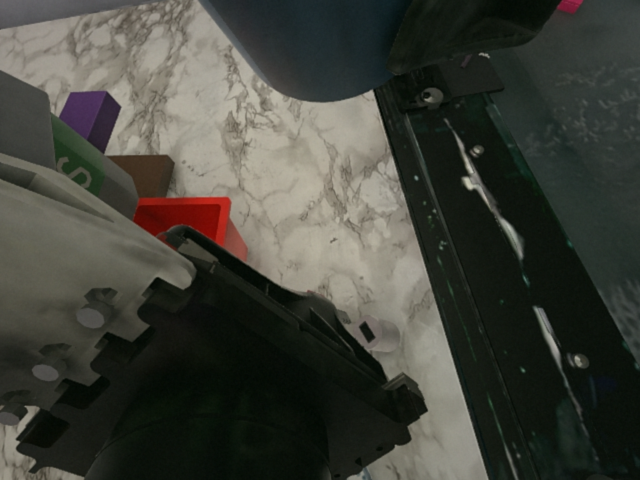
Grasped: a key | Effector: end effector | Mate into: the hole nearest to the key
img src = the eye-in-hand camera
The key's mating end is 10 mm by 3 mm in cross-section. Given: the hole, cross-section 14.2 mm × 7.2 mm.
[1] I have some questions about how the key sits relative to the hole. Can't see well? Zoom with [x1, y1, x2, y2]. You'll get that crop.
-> [310, 270, 410, 370]
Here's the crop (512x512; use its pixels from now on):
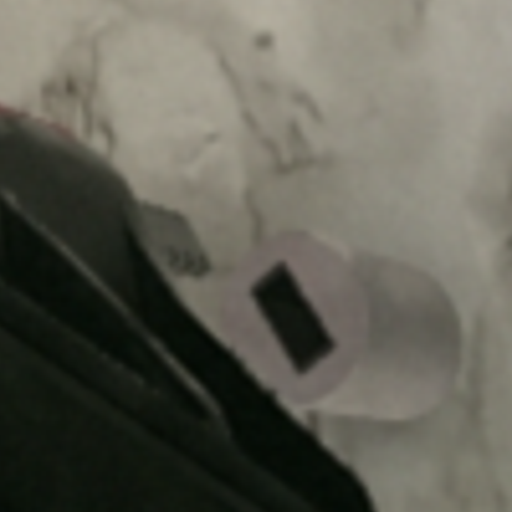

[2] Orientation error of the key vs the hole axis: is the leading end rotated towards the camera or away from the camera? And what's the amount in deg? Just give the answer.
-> away, 1 degree

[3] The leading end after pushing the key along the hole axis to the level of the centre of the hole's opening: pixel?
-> (308, 276)

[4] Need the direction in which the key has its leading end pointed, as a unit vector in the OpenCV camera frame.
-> [0.59, 0.35, 0.73]

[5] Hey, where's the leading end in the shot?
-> (201, 249)

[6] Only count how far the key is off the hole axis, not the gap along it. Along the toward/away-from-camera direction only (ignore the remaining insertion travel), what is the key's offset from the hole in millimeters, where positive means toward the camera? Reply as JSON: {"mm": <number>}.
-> {"mm": 1.9}

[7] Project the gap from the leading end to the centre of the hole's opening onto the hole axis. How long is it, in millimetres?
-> 33.1 mm

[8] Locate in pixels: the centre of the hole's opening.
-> (291, 317)

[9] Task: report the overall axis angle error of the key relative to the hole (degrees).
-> 1 degree
